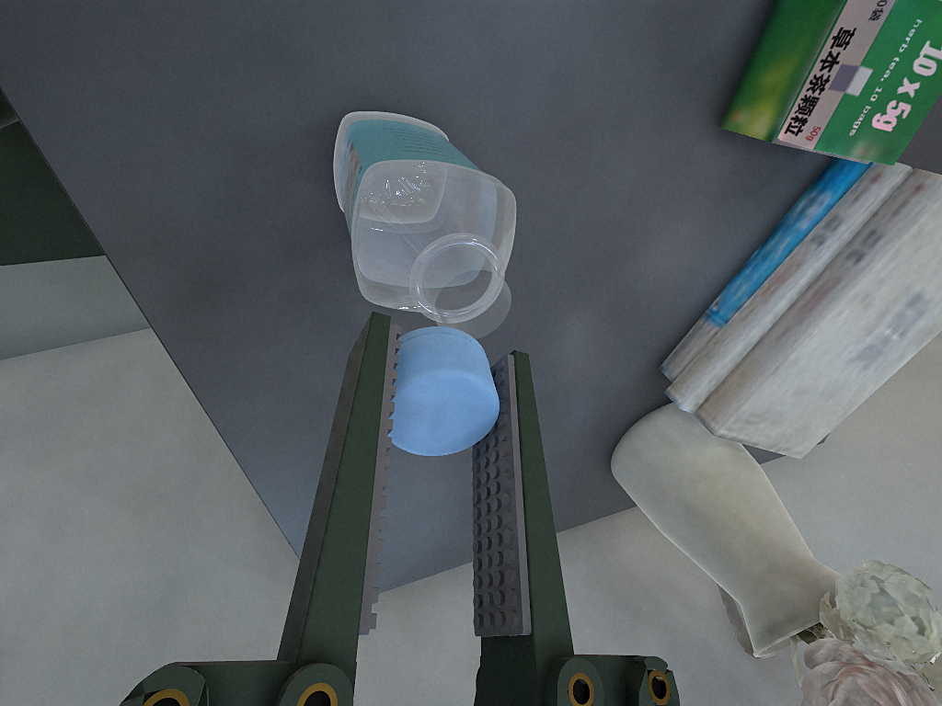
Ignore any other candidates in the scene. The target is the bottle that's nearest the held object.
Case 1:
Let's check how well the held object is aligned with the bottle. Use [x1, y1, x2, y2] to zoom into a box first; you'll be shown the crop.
[220, 140, 540, 460]
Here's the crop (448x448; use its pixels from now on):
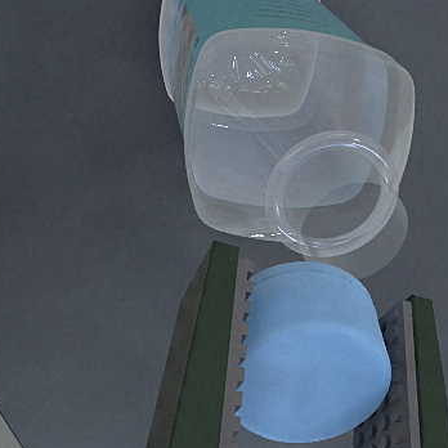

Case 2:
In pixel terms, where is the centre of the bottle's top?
(333, 198)

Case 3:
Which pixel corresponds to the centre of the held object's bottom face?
(298, 323)

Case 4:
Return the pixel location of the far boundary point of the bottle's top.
(356, 250)

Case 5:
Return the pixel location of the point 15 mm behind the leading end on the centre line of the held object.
(307, 375)

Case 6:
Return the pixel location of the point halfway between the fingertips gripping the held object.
(306, 313)

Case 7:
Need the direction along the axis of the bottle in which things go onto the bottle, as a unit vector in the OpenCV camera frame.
[-0.29, -0.57, 0.76]

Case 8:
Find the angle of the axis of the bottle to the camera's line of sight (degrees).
31.9°

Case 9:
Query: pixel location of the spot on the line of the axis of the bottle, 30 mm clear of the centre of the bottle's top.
(373, 265)

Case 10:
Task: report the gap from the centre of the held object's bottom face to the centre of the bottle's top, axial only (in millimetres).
34 mm

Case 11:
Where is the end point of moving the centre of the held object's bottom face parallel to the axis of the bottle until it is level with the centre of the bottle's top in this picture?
(266, 240)

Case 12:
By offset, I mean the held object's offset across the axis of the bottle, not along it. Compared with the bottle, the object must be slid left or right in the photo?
Right

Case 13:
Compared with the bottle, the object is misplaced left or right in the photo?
Left

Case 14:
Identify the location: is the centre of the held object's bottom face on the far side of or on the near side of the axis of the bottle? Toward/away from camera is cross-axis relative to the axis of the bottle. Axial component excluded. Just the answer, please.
far side

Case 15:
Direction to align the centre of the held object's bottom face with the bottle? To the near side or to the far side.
near side

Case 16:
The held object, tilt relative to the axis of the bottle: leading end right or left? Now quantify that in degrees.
right, 7.2°

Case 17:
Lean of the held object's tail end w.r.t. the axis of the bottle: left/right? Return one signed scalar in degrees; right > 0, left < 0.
-7.2

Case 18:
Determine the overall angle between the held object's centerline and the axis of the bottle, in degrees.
7.3°
